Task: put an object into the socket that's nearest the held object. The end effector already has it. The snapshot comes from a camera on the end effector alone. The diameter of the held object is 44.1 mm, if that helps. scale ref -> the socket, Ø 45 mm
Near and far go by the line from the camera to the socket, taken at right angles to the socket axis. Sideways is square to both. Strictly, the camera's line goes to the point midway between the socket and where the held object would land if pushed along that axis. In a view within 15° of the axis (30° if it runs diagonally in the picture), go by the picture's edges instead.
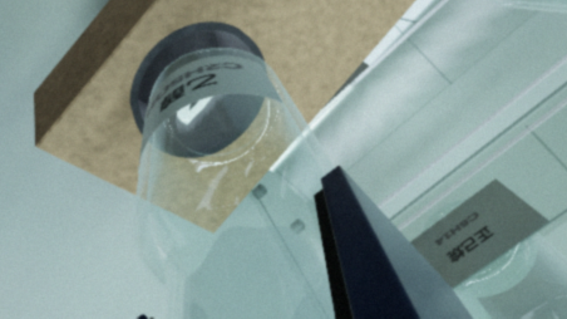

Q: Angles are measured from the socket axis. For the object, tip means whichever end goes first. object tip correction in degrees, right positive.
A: -14

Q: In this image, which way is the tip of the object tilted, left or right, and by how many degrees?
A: Right, 14 degrees

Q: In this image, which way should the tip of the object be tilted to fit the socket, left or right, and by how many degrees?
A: Left, 14 degrees
